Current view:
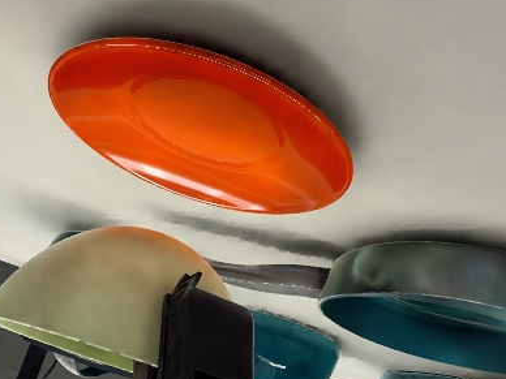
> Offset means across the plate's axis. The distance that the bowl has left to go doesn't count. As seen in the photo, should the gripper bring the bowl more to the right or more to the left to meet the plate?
It should bring it more to the right.
